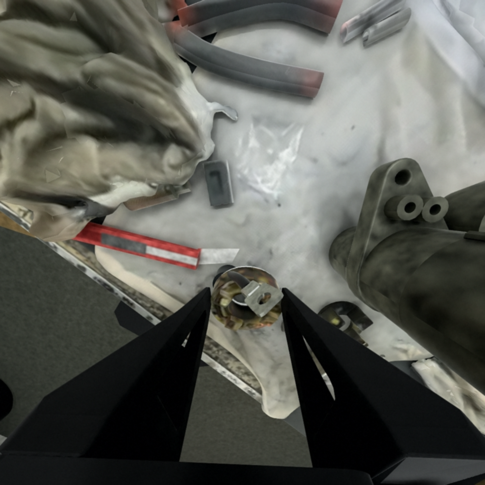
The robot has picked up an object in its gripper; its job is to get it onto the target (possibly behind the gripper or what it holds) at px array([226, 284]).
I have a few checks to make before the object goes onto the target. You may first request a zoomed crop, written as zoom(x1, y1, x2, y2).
zoom(160, 220, 340, 400)
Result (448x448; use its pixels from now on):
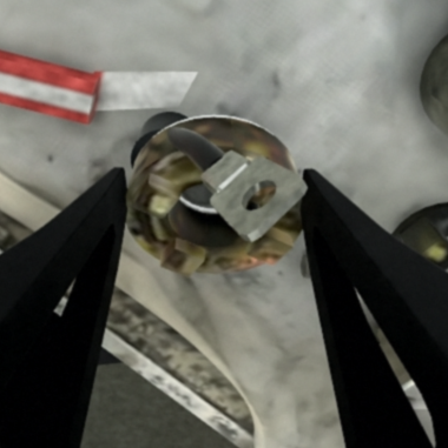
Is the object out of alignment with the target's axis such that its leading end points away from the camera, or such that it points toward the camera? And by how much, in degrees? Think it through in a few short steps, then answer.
If it were straight, the object would be seen about 32° from end-on
It's seen about 45° from end-on
Its rear end leans 45 - 32 = 13° away from the camera, so its leading end points toward the camera
Answer: Toward, 13 deg
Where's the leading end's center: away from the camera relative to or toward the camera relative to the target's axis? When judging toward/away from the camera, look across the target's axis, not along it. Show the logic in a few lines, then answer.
Leading end at (214, 178), target at (165, 161)
Gap along the axis ≈ 15.2 mm
Pushed straight on, it lands at (214, 156)
Its miss has a component of 10.4 px toward the camera
Scale that way ≈ 2.41 px/mm
Offset = 10.4 / 2.41 = 4.3 mm
Answer: Toward
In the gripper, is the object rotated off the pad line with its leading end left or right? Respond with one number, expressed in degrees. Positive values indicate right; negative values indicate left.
-1
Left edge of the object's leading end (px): (136, 171)
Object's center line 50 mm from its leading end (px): (216, 354)
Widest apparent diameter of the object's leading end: 157 px
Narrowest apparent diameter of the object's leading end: 116 px
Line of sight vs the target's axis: 30 deg
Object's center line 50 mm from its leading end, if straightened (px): (216, 318)
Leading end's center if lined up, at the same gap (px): (159, 184)
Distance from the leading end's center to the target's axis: 18.4 mm
